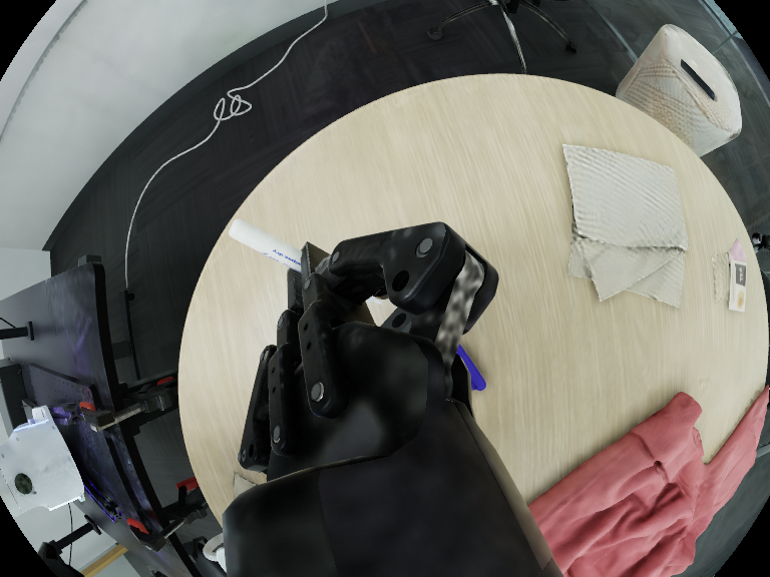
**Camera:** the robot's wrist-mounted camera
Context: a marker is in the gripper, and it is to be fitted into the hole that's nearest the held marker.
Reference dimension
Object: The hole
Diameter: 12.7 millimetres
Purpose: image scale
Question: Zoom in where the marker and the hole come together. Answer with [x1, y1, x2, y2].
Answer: [350, 270, 460, 380]
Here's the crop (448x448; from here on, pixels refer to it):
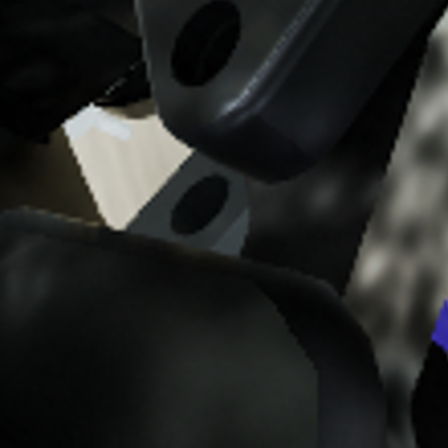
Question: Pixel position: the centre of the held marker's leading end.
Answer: [131, 134]
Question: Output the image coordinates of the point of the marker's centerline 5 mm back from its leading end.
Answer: [107, 122]
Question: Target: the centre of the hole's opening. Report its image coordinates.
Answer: [199, 204]
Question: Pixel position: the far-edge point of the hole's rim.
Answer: [185, 191]
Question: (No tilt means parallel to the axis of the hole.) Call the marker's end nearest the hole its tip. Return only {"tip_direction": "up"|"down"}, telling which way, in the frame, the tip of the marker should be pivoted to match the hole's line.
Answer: {"tip_direction": "down"}
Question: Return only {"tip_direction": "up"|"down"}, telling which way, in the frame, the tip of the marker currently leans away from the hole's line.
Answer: {"tip_direction": "up"}
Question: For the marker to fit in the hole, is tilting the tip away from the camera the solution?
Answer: No
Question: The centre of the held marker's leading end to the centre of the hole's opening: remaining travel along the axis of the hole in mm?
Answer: 20.2 mm
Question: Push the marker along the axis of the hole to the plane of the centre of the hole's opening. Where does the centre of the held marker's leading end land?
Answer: [210, 210]
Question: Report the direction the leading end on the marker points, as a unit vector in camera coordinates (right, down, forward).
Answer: [0.72, 0.39, 0.58]
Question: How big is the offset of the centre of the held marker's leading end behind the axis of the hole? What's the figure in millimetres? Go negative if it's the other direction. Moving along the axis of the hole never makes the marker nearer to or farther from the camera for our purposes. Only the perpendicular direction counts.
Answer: -3.7
